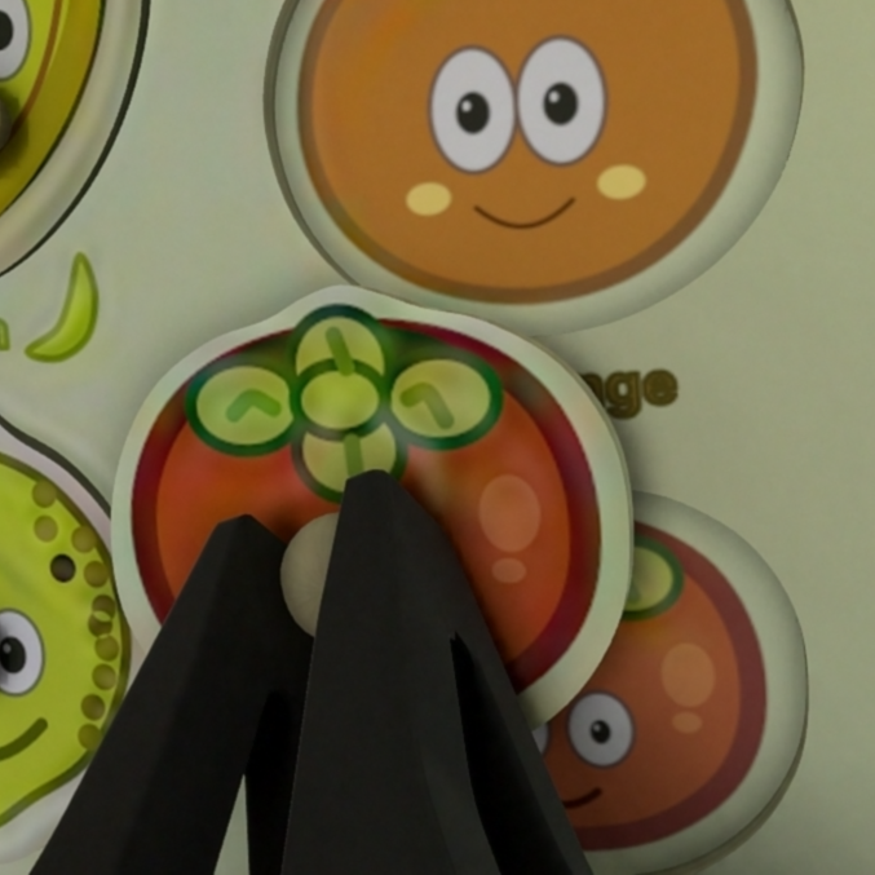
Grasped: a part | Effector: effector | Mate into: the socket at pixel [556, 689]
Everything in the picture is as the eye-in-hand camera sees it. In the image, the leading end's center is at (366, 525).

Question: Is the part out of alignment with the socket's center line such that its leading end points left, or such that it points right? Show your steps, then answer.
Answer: Leading end at (366, 525)
10 mm back along its center line: (330, 546)
If it were straight, that would be at (334, 546)
The difference has a component of 4.0 px left
At about 10.39 px/mm, that's 4.0 / 10.39 = 0.4 mm
Its back end leans asin(0.4 / 10) = 2° that way, so its leading end points right
Final answer: right

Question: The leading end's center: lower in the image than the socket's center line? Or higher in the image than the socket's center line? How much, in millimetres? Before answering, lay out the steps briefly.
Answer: Leading end at (366, 525), socket at (556, 689)
Gap along the axis ≈ 16.2 mm
Pushed straight in, it lands at (407, 499)
Its miss has a component of 182.4 px up in the image
Scale that way ≈ 8.72 px/mm
Offset = 182.4 / 8.72 = 20.9 mm
Final answer: higher, 20.9 mm

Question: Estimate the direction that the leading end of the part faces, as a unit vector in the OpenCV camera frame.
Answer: [0.25, -0.07, 0.97]

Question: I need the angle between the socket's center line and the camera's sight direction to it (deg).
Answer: 20°

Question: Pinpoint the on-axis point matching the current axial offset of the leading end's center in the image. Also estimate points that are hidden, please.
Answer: (534, 743)
